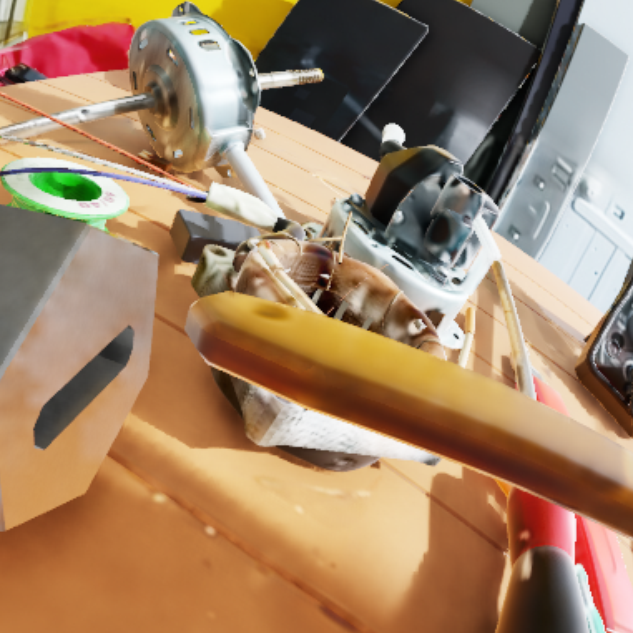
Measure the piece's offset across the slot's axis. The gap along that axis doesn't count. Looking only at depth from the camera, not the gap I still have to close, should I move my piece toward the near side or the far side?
Toward the near side.
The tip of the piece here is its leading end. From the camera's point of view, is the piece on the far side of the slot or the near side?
The far side
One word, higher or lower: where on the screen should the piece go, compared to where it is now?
lower
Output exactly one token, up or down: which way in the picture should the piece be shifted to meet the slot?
down
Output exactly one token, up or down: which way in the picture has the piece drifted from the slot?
up
